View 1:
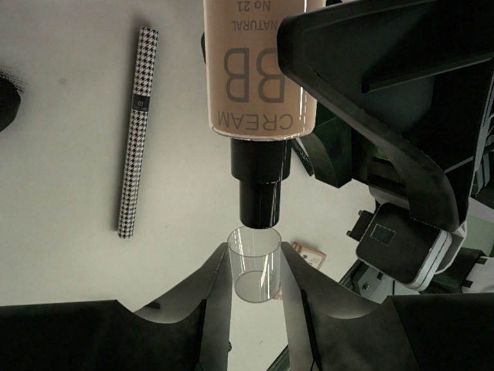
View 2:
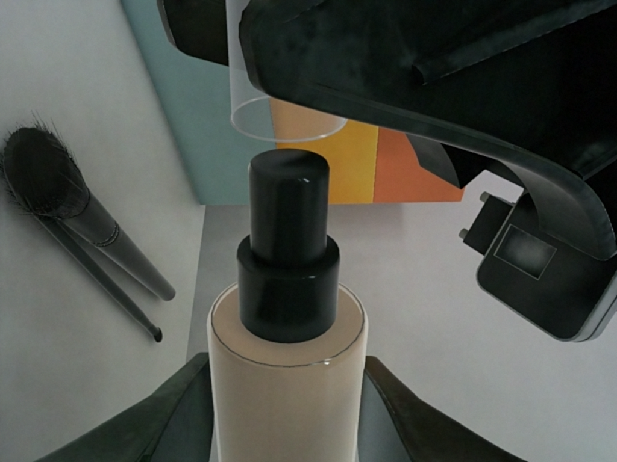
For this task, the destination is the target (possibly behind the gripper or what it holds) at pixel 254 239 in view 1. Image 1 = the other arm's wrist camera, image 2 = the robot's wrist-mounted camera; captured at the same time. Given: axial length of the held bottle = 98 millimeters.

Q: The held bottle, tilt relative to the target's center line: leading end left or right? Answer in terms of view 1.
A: Left
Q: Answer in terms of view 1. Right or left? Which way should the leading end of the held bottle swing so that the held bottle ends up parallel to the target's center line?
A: Right
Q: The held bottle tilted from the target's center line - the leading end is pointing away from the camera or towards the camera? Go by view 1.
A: Towards
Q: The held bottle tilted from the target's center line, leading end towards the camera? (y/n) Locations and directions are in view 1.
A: Yes
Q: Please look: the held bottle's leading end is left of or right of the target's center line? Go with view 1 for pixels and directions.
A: Right
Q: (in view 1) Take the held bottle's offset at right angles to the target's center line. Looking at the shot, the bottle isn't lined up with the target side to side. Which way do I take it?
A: Left
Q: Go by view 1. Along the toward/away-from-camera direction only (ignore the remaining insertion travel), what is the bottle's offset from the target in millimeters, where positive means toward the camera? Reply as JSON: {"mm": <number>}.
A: {"mm": -1.7}
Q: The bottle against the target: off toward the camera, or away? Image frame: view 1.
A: away
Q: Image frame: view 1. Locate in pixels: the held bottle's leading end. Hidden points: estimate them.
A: [259, 220]
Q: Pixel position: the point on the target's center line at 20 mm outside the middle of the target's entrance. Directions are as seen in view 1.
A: [252, 196]
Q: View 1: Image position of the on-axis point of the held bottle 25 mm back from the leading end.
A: [260, 162]
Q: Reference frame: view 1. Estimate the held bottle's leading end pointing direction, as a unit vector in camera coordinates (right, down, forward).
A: [0.00, 0.92, 0.39]
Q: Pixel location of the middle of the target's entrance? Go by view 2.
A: [288, 117]
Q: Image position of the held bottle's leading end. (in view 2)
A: [289, 160]
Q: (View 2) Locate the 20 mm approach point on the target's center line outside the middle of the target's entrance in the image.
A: [290, 204]
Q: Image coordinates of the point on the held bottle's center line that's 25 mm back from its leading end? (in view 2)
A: [288, 266]
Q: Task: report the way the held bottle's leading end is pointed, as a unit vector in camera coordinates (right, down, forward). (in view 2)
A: [0.02, -0.86, -0.50]
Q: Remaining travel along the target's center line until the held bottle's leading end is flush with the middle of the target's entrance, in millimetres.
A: 7.9 mm
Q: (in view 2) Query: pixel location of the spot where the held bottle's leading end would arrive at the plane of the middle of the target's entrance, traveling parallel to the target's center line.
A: [288, 123]
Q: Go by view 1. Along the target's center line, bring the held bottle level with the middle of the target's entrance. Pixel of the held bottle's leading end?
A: [259, 236]
